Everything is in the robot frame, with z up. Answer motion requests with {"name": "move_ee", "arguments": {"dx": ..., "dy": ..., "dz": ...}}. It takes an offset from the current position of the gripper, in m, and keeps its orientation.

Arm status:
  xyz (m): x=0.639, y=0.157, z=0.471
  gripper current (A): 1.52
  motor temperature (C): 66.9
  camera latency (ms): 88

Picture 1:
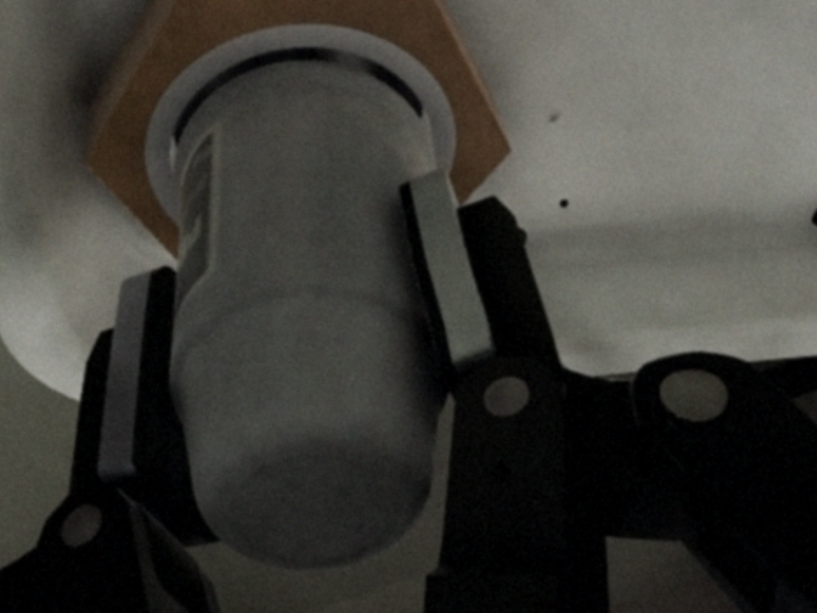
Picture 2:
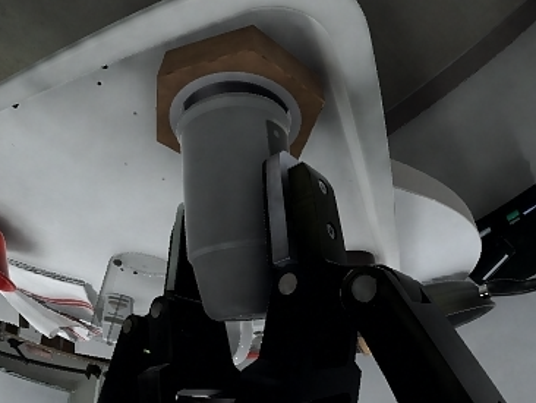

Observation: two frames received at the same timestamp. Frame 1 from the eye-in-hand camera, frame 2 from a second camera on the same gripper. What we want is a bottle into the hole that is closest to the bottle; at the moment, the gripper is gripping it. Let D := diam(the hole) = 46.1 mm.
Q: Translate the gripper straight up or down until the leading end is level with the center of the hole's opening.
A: {"name": "move_ee", "arguments": {"dx": 0.000, "dy": 0.000, "dz": -0.004}}
